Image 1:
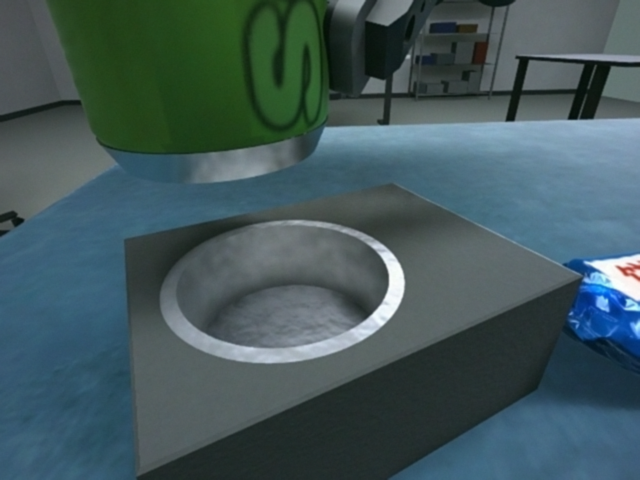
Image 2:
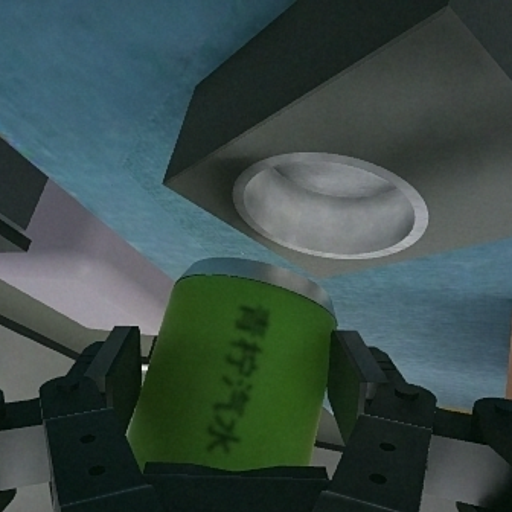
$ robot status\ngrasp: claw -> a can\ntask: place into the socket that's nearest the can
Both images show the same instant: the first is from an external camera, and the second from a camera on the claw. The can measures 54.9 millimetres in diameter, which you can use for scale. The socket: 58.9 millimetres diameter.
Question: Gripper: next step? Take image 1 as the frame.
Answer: Shift the can 12.5 mm to the right and 9.9 mm toward the viewer. Then slide it straight in.
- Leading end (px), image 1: (223, 148)
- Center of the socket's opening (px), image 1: (284, 271)
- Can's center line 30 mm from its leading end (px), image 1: (199, 10)
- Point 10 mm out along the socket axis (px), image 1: (282, 240)
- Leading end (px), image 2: (259, 289)
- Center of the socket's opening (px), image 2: (325, 213)
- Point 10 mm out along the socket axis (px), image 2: (320, 238)
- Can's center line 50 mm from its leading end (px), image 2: (220, 440)
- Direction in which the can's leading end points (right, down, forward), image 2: [0.26, -0.92, 0.28]
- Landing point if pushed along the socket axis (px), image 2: (280, 203)
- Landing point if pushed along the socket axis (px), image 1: (240, 258)
